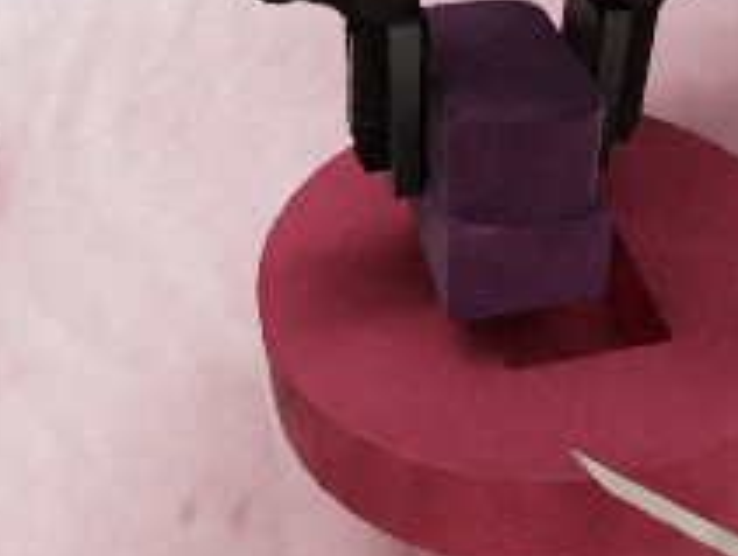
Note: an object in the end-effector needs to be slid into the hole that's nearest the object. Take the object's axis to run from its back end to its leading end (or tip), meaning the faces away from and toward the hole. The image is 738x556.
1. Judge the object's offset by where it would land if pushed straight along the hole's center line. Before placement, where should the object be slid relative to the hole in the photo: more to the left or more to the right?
It should be slid more to the right.

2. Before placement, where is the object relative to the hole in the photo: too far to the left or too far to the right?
It's too far to the left.

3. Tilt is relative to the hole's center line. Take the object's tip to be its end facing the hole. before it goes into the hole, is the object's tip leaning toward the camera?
yes

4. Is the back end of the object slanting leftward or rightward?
It slants leftward.
